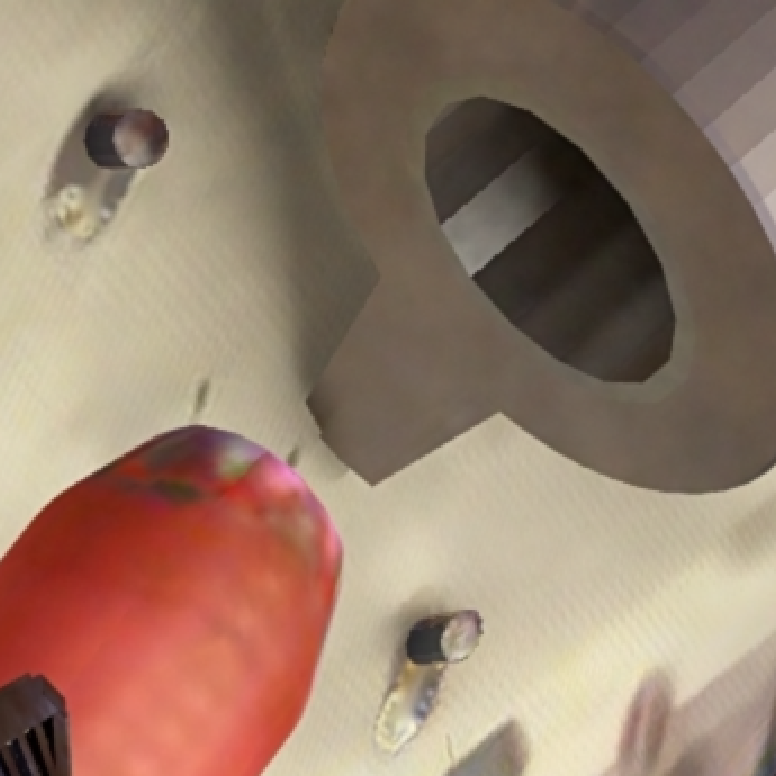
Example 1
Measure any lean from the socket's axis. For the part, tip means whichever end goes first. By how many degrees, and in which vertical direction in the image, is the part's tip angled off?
11° up
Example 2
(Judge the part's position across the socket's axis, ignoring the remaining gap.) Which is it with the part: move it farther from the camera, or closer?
Move it farther from the camera, 4 mm.
